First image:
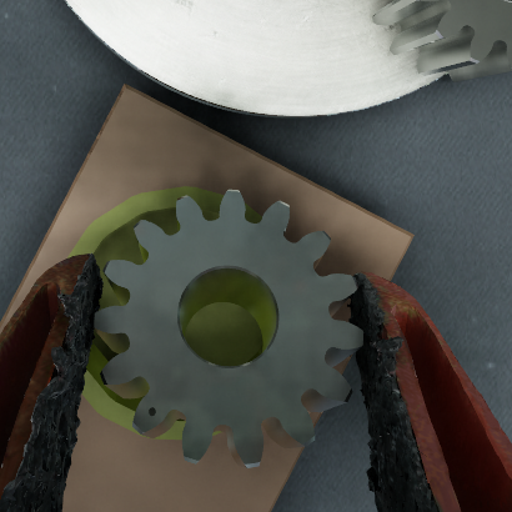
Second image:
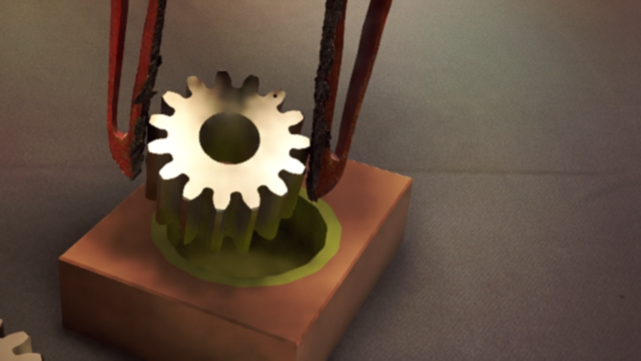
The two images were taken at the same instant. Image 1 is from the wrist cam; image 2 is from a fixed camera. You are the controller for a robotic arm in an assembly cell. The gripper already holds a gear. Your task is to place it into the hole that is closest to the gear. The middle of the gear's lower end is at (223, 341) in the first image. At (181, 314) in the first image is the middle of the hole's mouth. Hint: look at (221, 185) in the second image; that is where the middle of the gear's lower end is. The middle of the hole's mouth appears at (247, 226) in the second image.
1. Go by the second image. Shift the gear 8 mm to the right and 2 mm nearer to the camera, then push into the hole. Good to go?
No. Tilt the gear's rear end 4° to the left and 27° further from the camera, pivoting on its leading end. Then make that move, and guide it straight in.
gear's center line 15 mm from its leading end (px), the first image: (225, 327)
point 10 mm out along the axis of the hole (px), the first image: (183, 329)
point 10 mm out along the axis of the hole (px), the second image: (248, 197)
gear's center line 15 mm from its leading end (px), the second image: (226, 158)
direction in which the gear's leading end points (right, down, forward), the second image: [-0.17, 0.48, 0.86]
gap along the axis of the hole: 12 mm
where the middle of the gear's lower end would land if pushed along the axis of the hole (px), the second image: (220, 221)
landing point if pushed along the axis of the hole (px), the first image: (217, 322)
